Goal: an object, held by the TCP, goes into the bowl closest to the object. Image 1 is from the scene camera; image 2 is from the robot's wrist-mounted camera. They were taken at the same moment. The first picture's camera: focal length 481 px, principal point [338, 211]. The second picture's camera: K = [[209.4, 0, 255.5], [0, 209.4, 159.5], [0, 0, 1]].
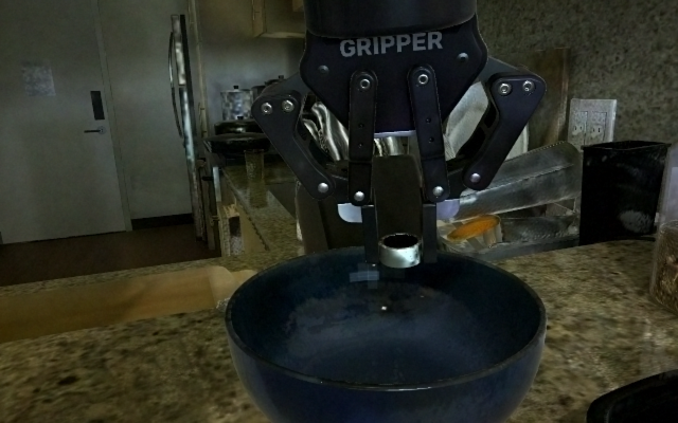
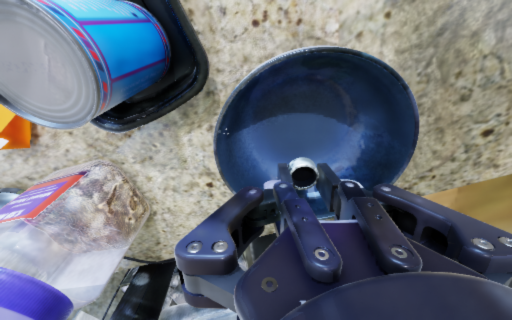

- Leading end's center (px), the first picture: [401, 258]
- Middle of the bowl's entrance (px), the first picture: [380, 294]
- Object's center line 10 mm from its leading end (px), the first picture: [400, 242]
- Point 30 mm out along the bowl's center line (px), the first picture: [380, 245]
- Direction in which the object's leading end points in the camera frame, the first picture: [0.09, 0.94, 0.34]
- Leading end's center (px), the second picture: [301, 170]
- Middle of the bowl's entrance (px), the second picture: [310, 157]
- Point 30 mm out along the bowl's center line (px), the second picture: [316, 178]
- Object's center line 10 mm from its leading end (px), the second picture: [303, 176]
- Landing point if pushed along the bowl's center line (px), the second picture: [297, 154]
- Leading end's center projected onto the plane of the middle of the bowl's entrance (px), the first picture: [401, 296]

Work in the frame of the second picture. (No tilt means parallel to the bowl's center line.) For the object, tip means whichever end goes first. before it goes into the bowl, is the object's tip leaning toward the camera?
no

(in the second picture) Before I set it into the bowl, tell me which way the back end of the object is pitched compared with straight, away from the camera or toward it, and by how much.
Toward the camera by 4°

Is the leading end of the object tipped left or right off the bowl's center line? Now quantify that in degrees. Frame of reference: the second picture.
Left, 4 degrees

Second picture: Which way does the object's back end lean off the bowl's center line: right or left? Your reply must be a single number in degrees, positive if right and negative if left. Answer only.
4

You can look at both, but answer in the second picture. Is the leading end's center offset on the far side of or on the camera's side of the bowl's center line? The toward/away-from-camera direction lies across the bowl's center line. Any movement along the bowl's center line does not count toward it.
Camera's side

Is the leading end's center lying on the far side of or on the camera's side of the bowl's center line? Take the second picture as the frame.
Camera's side

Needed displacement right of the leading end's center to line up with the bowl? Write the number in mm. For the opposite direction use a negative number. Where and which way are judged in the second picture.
10

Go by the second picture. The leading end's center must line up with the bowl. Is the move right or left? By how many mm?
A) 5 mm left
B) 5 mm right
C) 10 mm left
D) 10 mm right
D
